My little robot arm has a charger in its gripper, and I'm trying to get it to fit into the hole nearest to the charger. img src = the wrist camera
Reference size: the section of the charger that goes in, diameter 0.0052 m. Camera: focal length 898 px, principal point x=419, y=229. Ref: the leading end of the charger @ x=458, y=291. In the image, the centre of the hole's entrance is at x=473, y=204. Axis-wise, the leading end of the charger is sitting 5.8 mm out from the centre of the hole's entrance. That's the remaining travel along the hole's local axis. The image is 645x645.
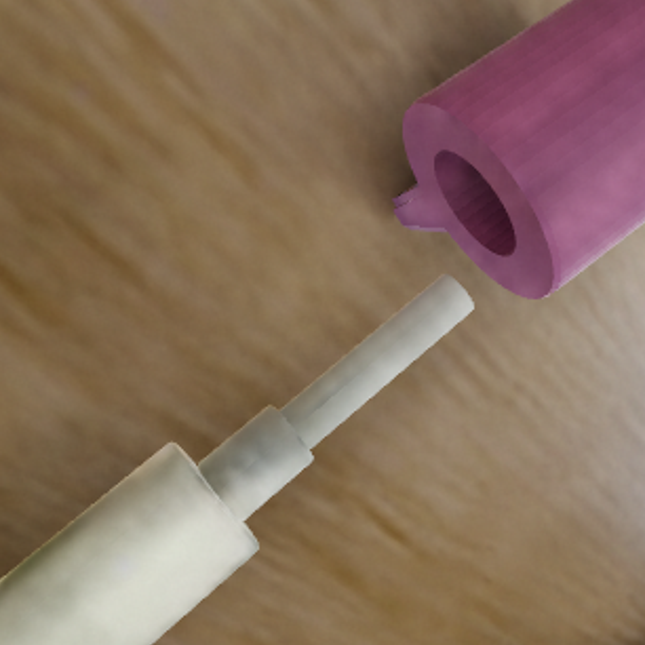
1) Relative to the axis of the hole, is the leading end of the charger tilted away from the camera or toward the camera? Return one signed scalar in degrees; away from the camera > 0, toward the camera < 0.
-1
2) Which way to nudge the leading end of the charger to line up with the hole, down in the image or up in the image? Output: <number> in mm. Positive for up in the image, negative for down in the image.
+5.0
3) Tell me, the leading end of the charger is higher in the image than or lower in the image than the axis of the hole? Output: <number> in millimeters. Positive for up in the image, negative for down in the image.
-5.0
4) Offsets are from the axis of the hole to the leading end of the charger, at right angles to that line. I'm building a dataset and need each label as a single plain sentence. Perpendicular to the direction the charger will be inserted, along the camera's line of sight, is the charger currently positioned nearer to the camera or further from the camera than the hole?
It is positioned nearer to the camera.
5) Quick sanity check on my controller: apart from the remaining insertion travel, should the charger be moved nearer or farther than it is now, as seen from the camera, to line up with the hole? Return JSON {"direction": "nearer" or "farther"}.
{"direction": "farther"}
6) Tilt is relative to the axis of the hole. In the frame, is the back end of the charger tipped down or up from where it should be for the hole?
down
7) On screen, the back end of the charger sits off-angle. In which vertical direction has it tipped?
Down
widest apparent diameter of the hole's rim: 126 px
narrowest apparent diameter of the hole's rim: 46 px
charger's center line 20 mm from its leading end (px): x=255, y=461
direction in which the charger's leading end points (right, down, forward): [0.75, -0.60, 0.29]
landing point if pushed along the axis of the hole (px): x=513, y=250
